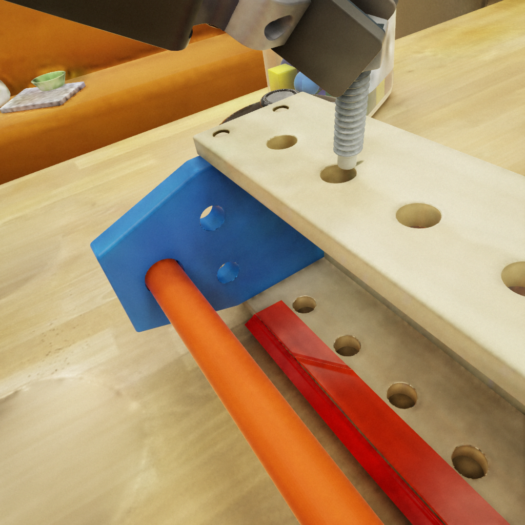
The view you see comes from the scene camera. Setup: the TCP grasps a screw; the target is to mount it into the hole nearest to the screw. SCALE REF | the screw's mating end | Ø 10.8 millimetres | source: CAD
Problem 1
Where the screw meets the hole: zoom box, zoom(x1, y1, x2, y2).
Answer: zoom(240, 50, 420, 230)
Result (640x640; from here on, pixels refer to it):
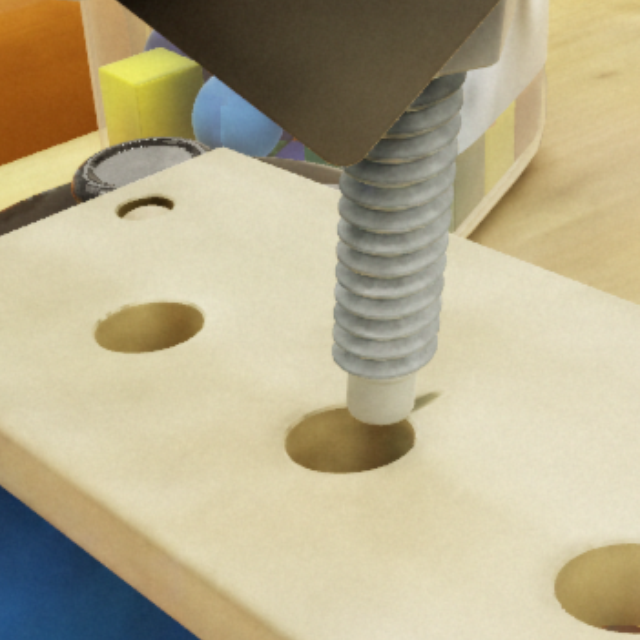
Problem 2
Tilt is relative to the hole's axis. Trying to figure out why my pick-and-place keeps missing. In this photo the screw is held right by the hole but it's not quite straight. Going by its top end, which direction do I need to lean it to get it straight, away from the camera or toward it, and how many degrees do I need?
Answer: Away from the camera, 8°
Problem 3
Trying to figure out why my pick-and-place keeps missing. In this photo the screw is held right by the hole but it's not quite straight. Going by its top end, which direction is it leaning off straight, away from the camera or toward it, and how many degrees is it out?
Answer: Toward the camera, 8°
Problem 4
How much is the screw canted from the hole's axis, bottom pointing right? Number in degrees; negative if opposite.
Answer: -5
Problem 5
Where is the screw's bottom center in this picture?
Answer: [379, 406]
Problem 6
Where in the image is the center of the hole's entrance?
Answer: [349, 437]
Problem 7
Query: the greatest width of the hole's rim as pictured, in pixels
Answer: 132 px
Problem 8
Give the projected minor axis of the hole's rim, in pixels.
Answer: 66 px
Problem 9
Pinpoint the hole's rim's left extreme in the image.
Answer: [284, 442]
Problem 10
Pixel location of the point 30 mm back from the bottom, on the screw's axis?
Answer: [399, 149]
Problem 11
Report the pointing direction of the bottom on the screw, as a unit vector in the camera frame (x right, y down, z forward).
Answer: [0.09, 0.64, 0.76]
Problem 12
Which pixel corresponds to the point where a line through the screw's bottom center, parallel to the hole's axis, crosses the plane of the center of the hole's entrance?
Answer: [380, 434]
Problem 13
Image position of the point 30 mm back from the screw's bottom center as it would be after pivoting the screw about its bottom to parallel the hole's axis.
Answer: [370, 131]
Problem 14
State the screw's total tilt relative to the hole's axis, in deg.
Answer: 10 degrees
